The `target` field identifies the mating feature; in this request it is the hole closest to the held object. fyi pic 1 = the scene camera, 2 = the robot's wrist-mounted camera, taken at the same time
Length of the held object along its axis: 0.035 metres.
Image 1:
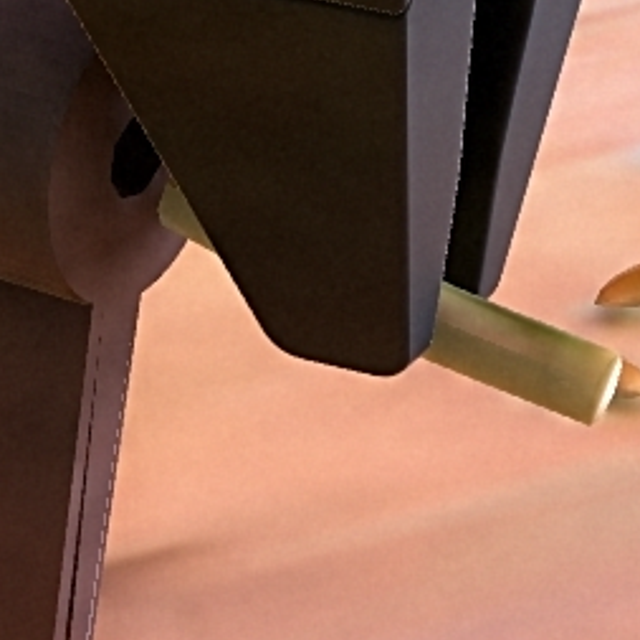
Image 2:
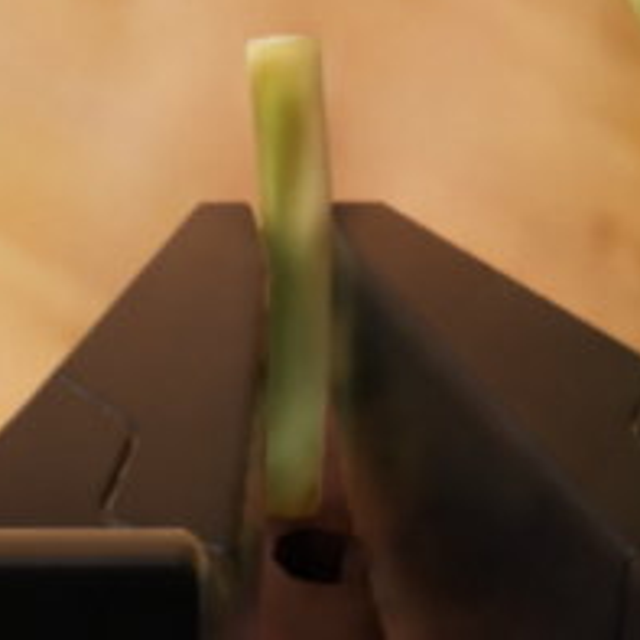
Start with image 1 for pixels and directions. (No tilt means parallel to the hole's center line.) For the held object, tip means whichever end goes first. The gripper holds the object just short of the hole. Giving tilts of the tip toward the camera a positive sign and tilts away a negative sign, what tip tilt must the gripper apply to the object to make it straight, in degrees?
-9°
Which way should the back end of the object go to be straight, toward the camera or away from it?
Toward the camera, by 9°.
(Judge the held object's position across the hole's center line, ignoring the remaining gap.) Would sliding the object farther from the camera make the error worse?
Yes
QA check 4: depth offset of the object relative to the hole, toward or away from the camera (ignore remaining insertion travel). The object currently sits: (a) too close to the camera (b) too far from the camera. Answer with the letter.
b
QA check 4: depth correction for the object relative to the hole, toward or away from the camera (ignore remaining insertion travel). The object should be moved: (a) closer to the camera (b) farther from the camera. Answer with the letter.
a
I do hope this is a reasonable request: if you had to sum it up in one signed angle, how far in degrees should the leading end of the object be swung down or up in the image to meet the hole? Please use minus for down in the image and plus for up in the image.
-8°
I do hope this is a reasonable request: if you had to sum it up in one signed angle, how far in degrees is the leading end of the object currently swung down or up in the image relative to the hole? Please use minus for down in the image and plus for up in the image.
+8°
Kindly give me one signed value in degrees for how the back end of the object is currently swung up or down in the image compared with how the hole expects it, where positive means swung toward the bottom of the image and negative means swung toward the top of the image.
+8°
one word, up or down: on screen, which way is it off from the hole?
down
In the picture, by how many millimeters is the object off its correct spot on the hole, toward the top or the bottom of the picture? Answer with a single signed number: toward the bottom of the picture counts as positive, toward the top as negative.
+2 mm
